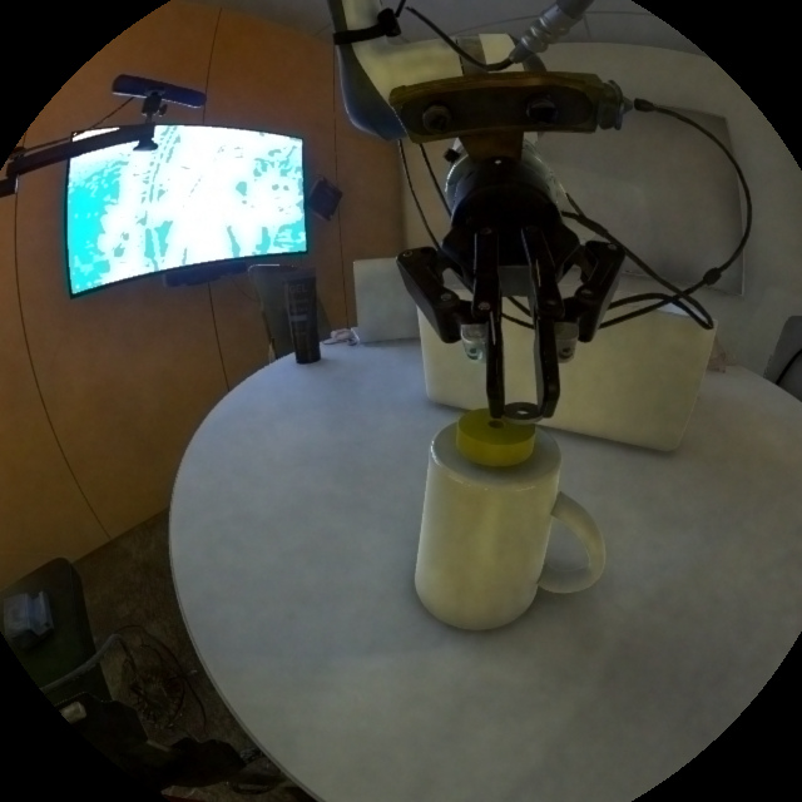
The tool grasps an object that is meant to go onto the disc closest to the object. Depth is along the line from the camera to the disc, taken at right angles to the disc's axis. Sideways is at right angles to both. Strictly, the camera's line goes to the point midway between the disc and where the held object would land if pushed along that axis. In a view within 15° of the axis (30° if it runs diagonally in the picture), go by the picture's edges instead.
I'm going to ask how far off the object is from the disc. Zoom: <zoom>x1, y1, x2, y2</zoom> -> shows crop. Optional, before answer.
<zoom>410, 310, 650, 550</zoom>
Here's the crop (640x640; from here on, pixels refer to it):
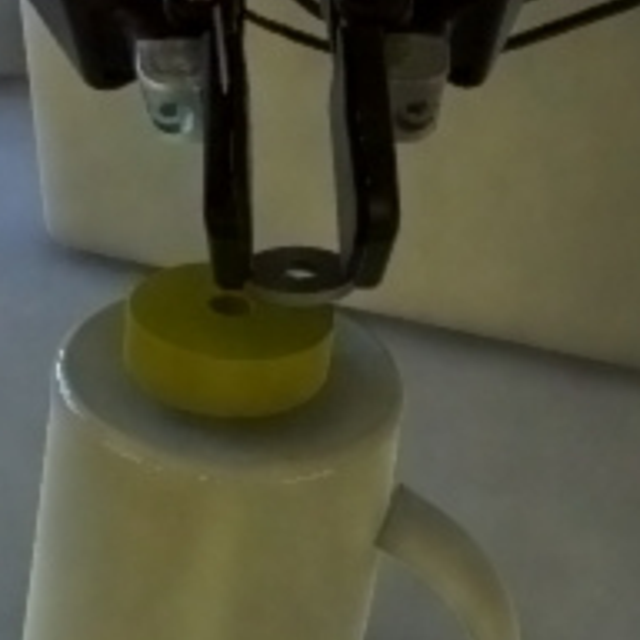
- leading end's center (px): (298, 280)
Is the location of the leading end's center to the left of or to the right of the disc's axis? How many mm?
right, 10.7 mm
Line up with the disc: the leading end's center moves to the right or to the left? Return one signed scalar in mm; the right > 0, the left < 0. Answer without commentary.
-10.7
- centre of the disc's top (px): (231, 304)
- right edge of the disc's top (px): (336, 315)
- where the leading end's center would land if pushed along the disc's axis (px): (292, 325)
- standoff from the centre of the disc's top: 8.3 mm
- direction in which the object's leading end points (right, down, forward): [0.12, 0.93, 0.35]
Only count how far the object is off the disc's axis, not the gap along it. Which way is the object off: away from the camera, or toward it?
toward
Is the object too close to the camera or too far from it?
Too close
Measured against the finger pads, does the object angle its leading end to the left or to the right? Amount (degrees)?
Can't tell exactly from this view: somewhere between 26 degrees left and 37 degrees right. I'd look again from closer, or from another side.
